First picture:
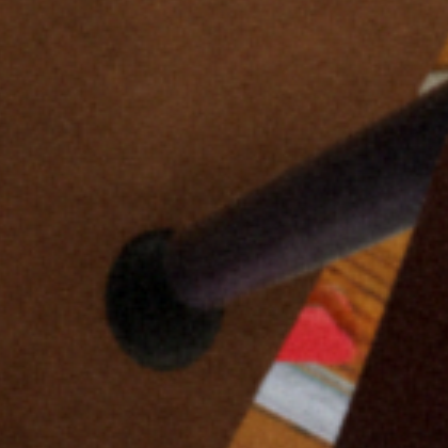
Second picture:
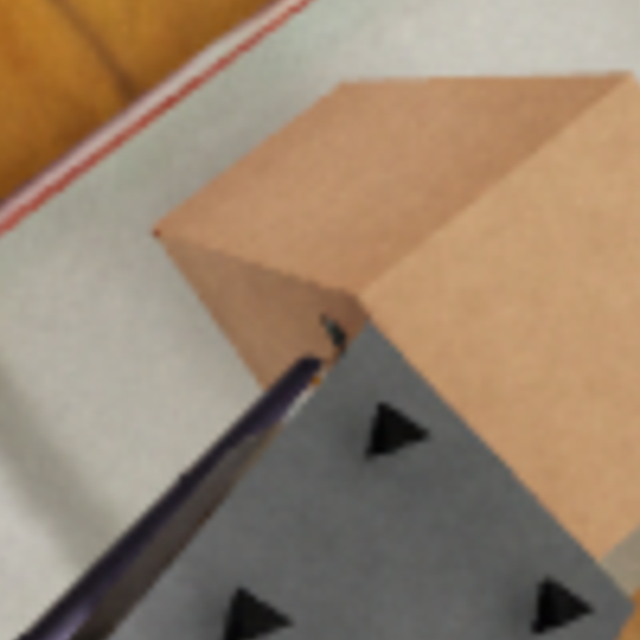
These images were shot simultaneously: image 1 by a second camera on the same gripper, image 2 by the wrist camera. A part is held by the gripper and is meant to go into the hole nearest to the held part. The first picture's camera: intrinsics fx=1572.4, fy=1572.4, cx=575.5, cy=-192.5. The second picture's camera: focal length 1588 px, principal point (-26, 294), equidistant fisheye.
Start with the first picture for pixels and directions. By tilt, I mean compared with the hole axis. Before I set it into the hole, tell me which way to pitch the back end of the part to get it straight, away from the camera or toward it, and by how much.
Away from the camera by 7°
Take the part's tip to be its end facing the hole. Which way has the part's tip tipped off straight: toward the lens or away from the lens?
Away from the lens, by 7°.
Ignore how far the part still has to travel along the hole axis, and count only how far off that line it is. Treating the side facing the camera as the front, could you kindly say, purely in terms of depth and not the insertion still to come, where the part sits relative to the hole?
Behind it
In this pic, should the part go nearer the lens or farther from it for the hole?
Nearer
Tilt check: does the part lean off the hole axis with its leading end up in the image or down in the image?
down
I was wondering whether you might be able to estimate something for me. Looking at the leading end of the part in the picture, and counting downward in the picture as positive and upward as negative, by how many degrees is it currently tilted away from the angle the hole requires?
+4°
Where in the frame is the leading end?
(197, 267)
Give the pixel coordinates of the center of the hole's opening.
(166, 298)
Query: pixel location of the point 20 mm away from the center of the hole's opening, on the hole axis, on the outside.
(333, 250)
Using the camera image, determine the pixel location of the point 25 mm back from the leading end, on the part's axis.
(375, 181)
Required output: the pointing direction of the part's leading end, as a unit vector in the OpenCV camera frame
[-0.62, 0.41, 0.67]
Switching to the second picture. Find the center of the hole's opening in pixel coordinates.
(351, 353)
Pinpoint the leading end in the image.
(327, 369)
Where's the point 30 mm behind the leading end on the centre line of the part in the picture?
(140, 560)
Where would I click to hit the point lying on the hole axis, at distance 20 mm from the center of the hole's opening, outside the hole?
(210, 462)
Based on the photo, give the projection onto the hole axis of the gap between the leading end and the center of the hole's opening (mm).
3.0 mm
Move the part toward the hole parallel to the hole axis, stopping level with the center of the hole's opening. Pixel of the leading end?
(347, 353)
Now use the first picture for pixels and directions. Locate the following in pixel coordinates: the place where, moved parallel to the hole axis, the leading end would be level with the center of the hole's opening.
(174, 274)
